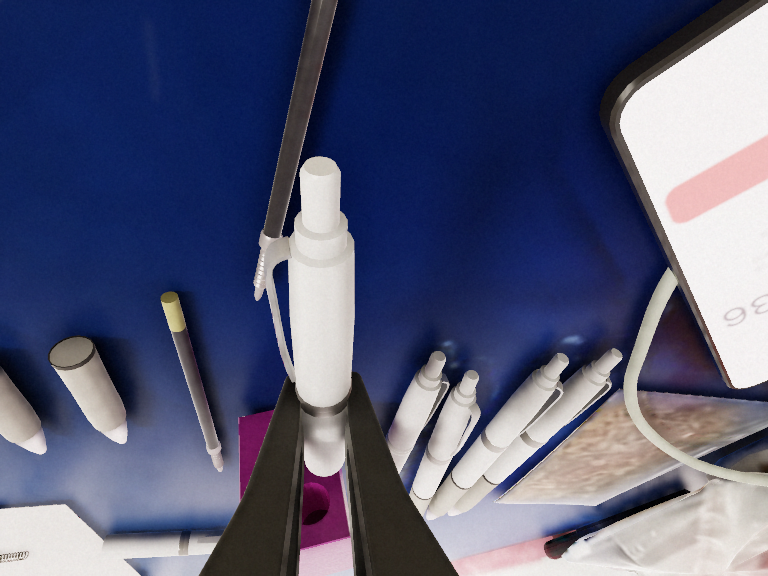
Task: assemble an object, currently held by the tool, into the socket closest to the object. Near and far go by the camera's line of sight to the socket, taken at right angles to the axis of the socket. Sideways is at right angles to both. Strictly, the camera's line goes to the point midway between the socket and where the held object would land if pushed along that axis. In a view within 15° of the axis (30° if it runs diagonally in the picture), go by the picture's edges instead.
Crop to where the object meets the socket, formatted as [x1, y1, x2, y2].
[220, 330, 450, 560]
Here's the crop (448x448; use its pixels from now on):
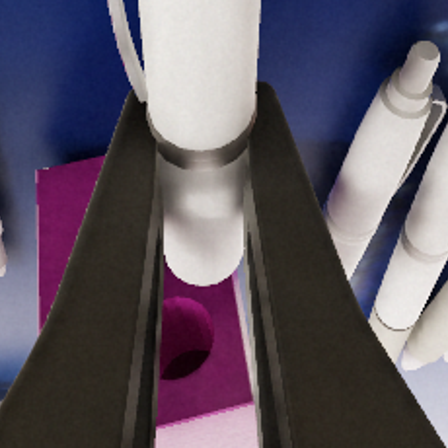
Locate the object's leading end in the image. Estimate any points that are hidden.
[204, 245]
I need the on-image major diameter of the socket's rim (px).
87 px
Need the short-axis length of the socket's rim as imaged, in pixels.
76 px
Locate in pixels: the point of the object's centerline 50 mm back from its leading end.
[198, 61]
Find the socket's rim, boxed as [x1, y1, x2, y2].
[133, 297, 214, 380]
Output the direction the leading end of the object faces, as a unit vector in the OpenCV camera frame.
[-0.08, 0.65, 0.76]
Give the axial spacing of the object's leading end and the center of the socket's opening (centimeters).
2.7 cm
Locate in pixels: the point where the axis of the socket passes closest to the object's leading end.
[145, 266]
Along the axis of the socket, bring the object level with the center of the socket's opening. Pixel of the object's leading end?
[224, 317]
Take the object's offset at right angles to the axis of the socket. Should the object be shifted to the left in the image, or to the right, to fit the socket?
It should be shifted to the left.
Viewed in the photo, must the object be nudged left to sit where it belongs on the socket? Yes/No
Yes
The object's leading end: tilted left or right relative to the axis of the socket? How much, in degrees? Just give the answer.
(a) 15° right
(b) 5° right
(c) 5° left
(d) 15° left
c
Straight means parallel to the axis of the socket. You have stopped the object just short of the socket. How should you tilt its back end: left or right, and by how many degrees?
Left, 5°
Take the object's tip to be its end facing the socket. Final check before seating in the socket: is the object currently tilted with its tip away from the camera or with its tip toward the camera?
It is tilted with its tip 6° away from the camera.
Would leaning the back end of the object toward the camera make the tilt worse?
Yes
